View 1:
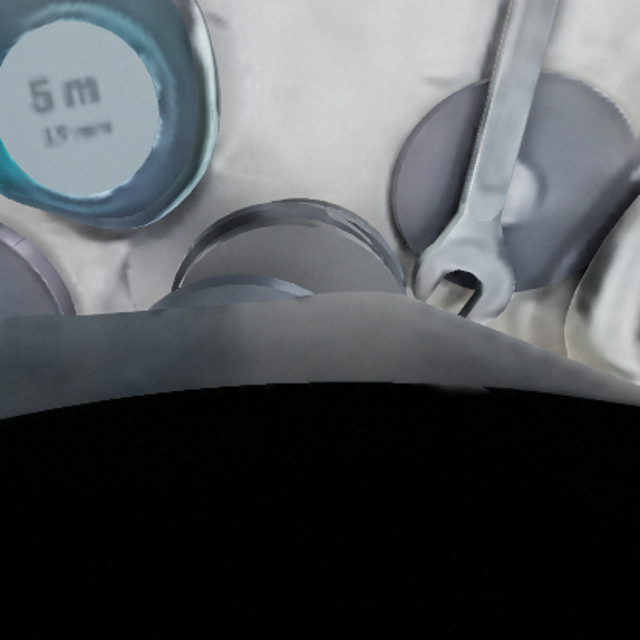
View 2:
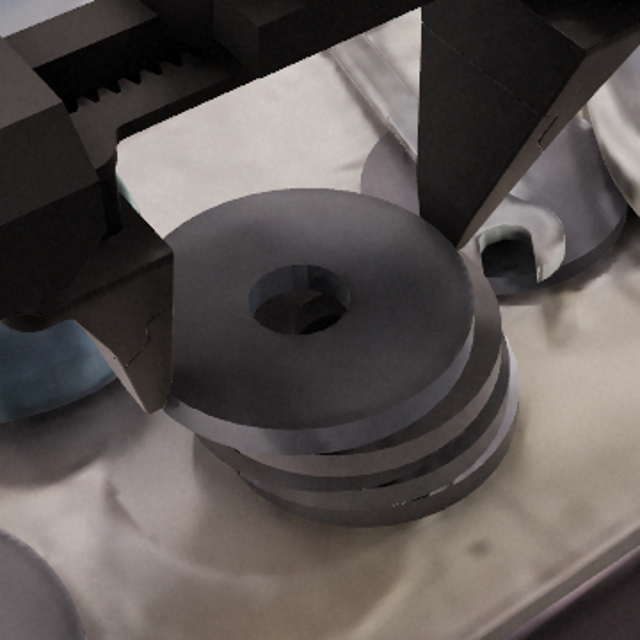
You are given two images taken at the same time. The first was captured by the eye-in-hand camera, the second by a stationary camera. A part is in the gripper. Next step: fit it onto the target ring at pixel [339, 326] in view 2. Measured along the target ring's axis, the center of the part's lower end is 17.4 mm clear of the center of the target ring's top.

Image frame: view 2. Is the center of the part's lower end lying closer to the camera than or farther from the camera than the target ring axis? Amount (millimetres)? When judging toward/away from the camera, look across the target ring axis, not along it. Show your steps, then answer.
View 2: leading end at [300, 324], target ring at [339, 326]
View 1: leading end at [241, 394], target ring at [286, 337]
Let g be the gap along the axis, d the offset away from view 2's camera, and s the offset to the right in view 2
s ≈ -8.5 mm
In view 2 it looks 1.0 mm out along the axis: 0.67 g + 0.74 d + 0.01 s = 1.0
In view 1 it looks 14.7 mm out along the axis: 0.51 g - 0.71 d + 0.49 s = 14.7
Solving: g = 17.3 mm, d = -14.2 mm
Final answer: closer, 14.2 mm
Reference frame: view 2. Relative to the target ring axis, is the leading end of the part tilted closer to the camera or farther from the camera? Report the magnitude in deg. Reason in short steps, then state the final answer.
If it were straight, the part would be seen about 42° from end-on
It's seen about 46° from end-on
Its tail end leans 46 - 42 = 4° farther from the camera, so its leading end points closer to the camera
Final answer: closer, 4°
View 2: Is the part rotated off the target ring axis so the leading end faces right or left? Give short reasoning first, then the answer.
Leading end at [300, 324]
10 mm back along its center line: [298, 290]
If it were straight, that would be at [297, 292]
The difference has a component of 1.3 px right
At about 4.73 px/mm, that's 1.3 / 4.73 = 0.3 mm
Its tail end leans asin(0.3 / 10) = 2° that way, so its leading end points left
Final answer: left
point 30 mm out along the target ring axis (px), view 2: [331, 233]
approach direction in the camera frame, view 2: [0.08, 0.70, 0.71]
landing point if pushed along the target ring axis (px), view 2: [306, 376]
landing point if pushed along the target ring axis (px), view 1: [242, 360]
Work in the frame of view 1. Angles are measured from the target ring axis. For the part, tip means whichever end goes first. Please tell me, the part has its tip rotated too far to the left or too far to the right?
Too far to the left.
